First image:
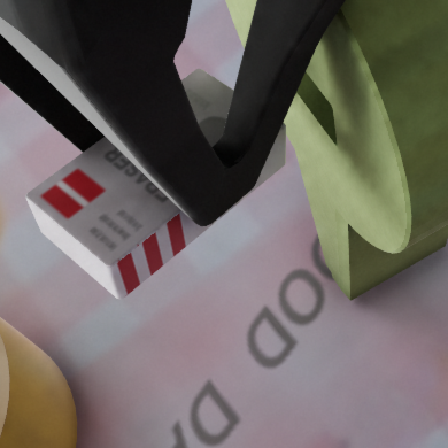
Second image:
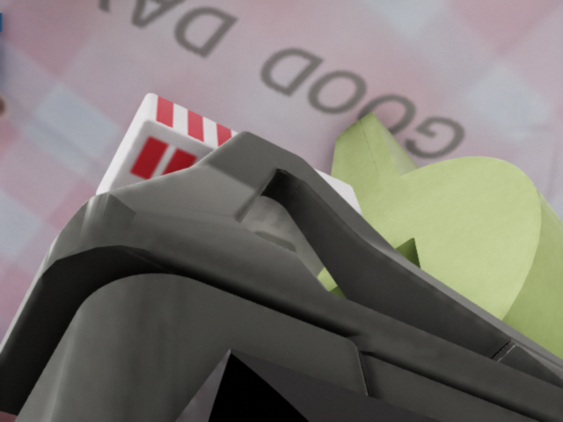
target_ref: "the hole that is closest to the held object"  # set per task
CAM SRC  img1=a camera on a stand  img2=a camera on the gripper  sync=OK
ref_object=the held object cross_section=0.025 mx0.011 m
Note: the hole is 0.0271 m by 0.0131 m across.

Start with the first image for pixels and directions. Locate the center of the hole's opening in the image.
(301, 83)

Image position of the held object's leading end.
(243, 114)

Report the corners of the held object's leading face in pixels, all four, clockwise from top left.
(198, 65), (288, 123), (287, 164), (203, 107)

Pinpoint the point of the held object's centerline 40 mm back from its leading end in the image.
(95, 229)

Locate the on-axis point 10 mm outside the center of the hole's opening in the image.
(259, 108)

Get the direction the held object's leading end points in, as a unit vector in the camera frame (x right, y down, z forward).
[0.71, -0.65, 0.29]

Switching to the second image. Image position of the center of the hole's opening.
(365, 285)

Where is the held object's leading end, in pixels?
(325, 245)

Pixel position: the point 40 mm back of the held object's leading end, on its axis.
(148, 171)

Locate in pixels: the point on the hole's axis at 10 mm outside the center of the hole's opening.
(336, 254)

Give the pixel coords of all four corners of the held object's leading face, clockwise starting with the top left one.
(353, 185), (365, 216), (298, 303), (291, 270)

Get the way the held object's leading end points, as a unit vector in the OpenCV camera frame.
[0.85, 0.36, 0.38]

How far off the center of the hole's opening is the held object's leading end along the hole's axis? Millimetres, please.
13.7 mm

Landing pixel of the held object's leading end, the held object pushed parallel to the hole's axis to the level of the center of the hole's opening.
(365, 287)

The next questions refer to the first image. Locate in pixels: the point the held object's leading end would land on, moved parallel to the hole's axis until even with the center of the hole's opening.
(301, 80)

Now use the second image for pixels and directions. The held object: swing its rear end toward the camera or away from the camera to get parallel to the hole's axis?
away

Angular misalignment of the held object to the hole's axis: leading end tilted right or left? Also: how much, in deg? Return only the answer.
right, 21°

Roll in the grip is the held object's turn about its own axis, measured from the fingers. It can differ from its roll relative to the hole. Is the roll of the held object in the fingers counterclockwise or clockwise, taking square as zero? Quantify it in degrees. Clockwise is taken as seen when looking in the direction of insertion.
counterclockwise, 1°

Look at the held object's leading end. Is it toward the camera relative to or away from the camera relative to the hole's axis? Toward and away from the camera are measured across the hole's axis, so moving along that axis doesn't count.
toward

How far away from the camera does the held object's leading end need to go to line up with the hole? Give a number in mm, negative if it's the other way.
+0.7

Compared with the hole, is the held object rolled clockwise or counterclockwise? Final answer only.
counterclockwise

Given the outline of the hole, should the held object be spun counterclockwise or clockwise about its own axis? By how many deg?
clockwise, 2°

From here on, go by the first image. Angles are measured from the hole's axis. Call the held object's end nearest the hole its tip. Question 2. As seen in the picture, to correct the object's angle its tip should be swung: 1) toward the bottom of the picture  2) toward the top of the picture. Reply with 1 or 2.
1

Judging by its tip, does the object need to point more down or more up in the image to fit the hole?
down
